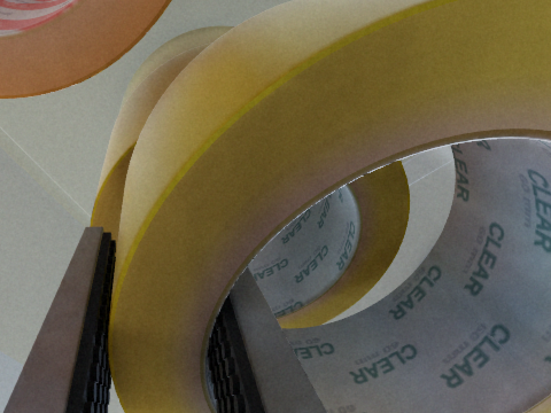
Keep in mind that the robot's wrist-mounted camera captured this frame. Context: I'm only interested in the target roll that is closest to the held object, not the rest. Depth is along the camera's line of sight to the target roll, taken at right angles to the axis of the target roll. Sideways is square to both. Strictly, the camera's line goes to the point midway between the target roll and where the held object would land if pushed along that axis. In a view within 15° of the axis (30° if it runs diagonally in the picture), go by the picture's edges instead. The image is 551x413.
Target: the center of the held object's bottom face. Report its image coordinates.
(311, 218)

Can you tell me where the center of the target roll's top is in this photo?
(246, 252)

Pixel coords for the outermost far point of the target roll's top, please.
(282, 340)

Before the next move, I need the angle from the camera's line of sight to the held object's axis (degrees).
34

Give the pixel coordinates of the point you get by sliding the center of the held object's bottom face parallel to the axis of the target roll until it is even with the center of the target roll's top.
(302, 200)

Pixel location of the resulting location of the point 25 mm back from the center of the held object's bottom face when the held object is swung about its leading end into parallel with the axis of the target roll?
(334, 269)

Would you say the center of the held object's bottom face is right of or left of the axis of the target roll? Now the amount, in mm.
24.6 mm right

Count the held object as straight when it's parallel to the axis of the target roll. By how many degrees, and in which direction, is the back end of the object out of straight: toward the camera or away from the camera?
7°, toward the camera

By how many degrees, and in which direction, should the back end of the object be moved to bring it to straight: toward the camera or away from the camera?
7°, away from the camera

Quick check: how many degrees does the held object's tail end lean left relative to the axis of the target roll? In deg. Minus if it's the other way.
-6

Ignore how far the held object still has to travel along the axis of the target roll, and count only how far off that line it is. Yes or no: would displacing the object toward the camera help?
No

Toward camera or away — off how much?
14.6 mm toward the camera.
